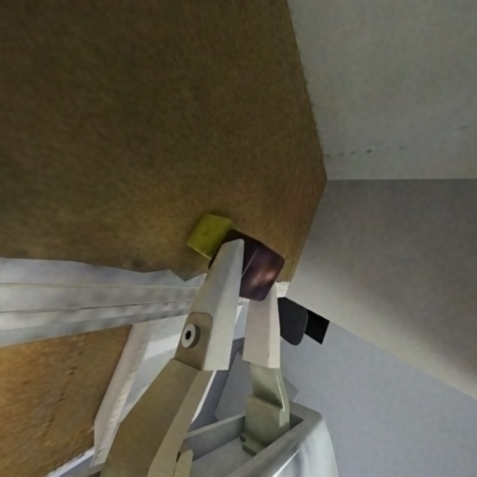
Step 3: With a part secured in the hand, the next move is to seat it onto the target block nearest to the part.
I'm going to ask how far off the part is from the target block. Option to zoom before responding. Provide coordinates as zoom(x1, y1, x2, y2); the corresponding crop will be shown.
zoom(180, 200, 290, 310)
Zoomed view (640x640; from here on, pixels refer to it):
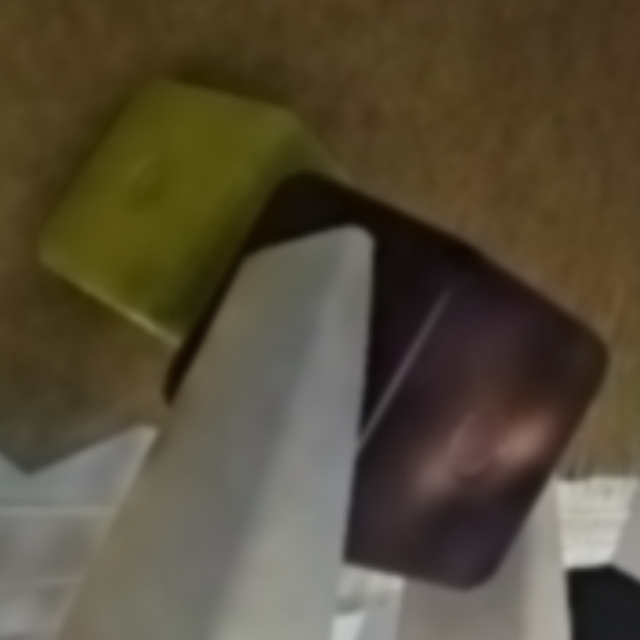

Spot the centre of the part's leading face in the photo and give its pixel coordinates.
(306, 318)

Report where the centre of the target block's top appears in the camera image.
(294, 268)

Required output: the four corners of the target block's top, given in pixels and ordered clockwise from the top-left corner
(291, 109), (398, 227), (297, 407), (160, 319)

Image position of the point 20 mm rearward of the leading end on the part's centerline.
(393, 381)

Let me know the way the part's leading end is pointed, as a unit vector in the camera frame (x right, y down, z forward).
[-0.56, -0.30, 0.77]

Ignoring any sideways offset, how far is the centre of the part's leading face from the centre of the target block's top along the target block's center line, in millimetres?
7.3 mm

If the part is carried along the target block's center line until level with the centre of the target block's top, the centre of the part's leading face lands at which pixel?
(272, 302)

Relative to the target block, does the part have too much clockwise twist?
No.

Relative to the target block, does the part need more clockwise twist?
Yes.

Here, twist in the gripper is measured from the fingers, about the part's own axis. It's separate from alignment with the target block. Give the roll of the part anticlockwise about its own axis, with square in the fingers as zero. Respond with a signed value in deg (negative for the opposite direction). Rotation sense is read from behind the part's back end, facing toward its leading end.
8

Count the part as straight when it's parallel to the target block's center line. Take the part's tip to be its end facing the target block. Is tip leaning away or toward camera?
away

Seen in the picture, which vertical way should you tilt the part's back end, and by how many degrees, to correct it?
Up, 7°

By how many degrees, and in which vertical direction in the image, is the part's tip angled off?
7° up

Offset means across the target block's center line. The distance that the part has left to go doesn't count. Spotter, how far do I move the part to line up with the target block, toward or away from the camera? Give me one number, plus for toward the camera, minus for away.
-1.5 mm

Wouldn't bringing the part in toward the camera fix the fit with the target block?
No
